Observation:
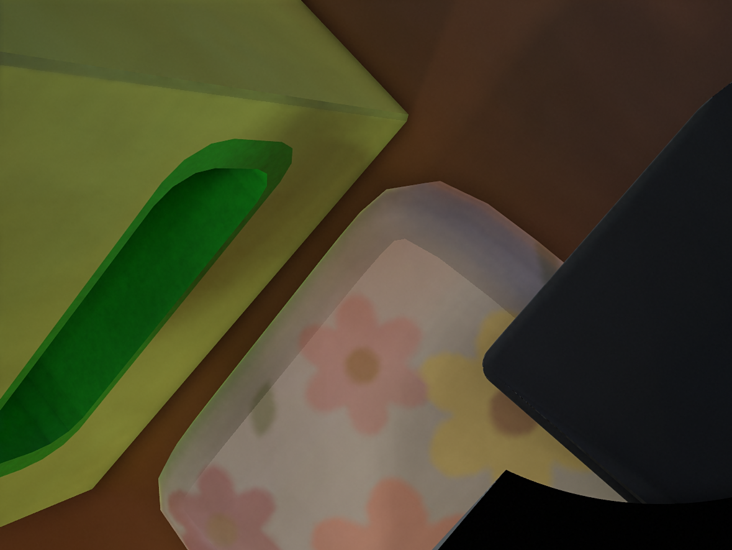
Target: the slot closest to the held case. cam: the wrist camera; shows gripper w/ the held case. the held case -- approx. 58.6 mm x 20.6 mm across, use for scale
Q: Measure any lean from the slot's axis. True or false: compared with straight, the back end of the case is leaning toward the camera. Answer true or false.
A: false
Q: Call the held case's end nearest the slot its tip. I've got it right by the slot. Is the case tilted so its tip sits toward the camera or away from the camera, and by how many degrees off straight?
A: Tip toward the camera, 4.5°
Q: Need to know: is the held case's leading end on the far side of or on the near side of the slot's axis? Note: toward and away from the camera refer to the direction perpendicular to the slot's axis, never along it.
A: near side
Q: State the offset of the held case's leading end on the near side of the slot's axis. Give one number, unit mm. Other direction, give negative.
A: 6.5
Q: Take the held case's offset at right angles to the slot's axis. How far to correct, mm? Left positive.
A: 16.4 mm
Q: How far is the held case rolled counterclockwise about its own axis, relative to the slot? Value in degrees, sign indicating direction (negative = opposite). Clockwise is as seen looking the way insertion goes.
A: -6.0
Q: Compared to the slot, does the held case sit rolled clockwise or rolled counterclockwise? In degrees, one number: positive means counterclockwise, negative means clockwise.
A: -6.0
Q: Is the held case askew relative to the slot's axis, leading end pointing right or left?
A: left
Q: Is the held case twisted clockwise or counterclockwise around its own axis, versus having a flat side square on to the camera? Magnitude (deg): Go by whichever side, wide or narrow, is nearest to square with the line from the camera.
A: counterclockwise, 22.2 deg
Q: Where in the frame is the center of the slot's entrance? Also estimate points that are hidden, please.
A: (112, 327)
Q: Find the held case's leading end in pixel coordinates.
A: (274, 326)
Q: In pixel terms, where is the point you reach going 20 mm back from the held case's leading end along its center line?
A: (392, 430)
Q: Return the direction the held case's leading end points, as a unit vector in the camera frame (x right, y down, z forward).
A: [-0.75, -0.65, 0.11]
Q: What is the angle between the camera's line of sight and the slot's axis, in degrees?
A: 68.3 deg
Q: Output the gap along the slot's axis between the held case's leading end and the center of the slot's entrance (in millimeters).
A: 15.9 mm
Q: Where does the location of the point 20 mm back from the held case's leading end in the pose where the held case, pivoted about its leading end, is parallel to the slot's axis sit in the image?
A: (375, 446)
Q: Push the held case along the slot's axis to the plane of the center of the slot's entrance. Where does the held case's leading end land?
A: (200, 237)
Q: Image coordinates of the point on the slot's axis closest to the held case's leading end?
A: (182, 417)
